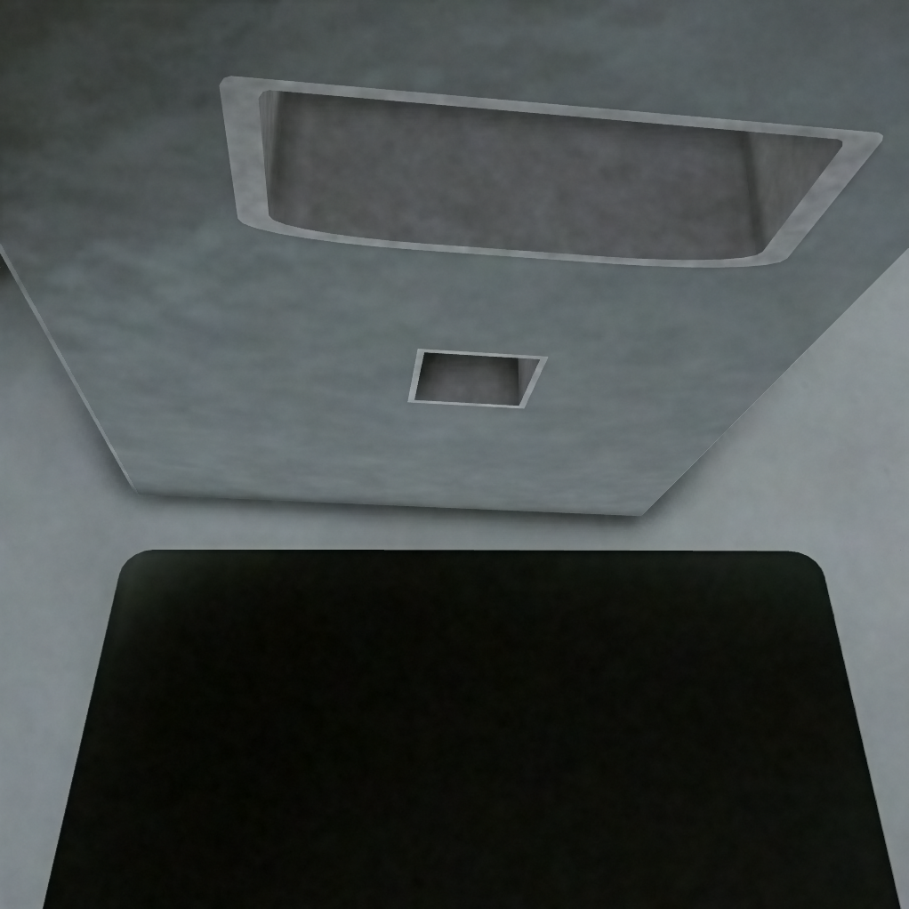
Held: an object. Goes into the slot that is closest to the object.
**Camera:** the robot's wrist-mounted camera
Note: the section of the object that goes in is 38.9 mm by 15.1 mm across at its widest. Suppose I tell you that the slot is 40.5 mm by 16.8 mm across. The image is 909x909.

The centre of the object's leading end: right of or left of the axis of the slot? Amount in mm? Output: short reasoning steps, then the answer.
Leading end at (469, 603), slot at (537, 189)
Gap along the axis ≈ 32.1 mm
Pushed straight in, it lands at (469, 168)
Its miss has a component of 67.1 px left
Scale that way ≈ 13.51 px/mm
Offset = 67.1 / 13.51 = 5.0 mm
Answer: left, 5.0 mm
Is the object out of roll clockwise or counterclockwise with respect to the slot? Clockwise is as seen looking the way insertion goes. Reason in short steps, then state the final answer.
Across its leading end, its midline runs from (157, 603) to (787, 603)
Matched to the slot, that would run from (147, 581) to (772, 624)
So it's rolled about 9° counterclockwise
Answer: counterclockwise
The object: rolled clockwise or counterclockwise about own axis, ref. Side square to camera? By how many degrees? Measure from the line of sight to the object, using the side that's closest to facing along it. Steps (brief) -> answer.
Across its leading end, its midline runs from (157, 603) to (787, 603)
Square to the camera, that would run from (156, 600) to (786, 606)
So it's rolled about 1° counterclockwise
Answer: counterclockwise, 1°
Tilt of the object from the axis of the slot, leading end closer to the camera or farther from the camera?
farther
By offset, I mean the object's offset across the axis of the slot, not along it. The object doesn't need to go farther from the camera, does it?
Yes, it does.
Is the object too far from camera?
No
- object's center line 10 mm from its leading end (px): (468, 767)
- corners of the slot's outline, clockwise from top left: (257, 88), (846, 140), (751, 267), (270, 232)
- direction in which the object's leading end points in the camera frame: [0.01, -0.83, 0.56]
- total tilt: 13°
